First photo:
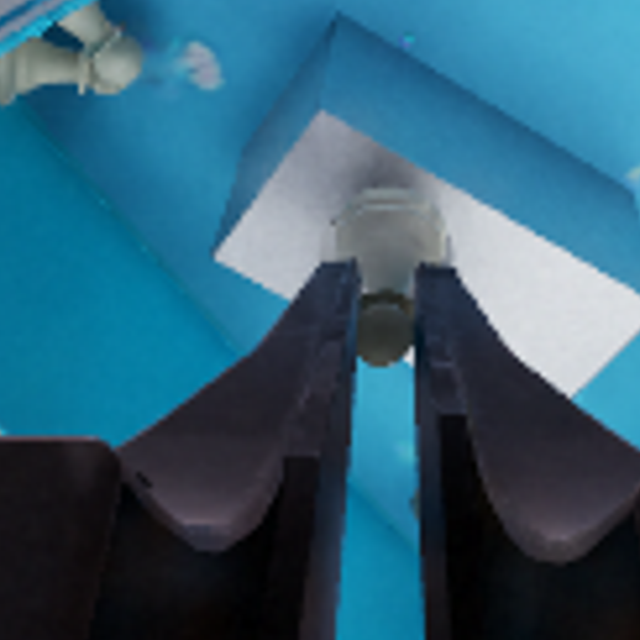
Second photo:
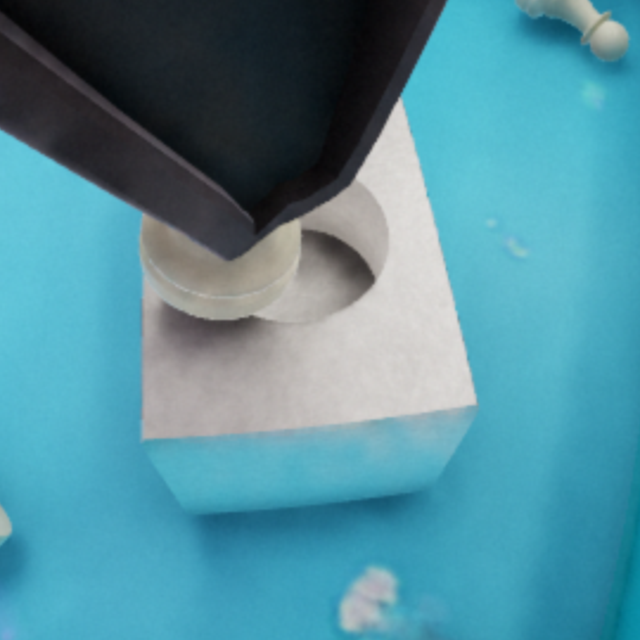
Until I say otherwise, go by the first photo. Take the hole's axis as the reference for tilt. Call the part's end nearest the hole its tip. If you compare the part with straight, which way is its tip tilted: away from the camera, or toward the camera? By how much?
Toward the camera, 11 degrees
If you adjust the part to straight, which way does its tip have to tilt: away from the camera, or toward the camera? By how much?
Away from the camera, 11 degrees
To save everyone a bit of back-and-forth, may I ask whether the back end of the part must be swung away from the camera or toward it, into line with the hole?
Toward
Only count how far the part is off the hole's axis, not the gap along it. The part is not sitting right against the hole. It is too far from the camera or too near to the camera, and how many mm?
Too near to the camera, by 9.0 mm.
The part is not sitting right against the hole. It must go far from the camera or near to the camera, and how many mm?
Far from the camera, by 9.0 mm.
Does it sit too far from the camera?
No.
